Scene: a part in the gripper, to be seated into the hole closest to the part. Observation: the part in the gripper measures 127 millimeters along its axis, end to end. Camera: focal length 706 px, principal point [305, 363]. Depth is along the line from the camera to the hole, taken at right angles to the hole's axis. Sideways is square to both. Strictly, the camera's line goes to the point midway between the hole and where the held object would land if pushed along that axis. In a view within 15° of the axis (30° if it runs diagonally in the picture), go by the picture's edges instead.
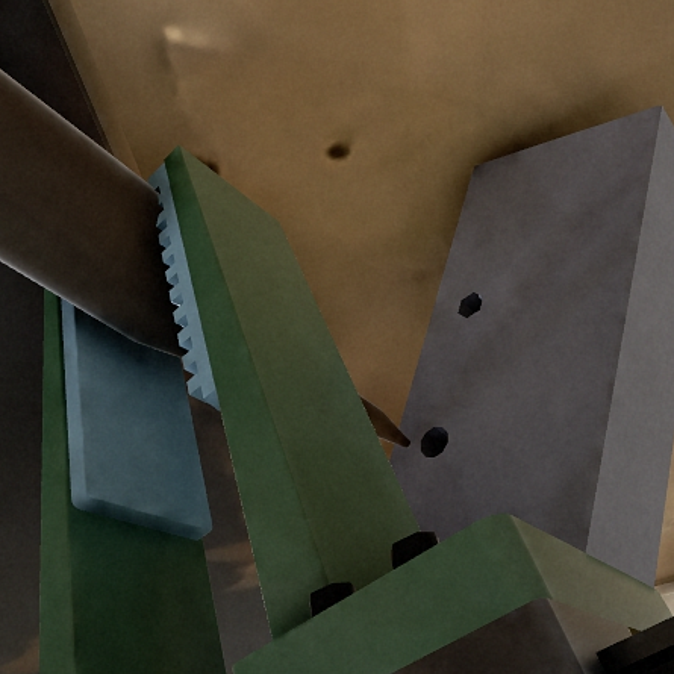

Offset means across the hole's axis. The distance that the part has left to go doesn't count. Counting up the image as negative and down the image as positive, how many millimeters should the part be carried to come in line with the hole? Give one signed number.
-4 mm

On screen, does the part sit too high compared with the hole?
No

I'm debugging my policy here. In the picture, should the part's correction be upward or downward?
Upward

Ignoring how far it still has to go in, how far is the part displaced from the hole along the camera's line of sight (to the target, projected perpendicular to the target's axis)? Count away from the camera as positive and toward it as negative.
+5 mm

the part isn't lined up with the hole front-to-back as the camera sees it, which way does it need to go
forward, toward the camera
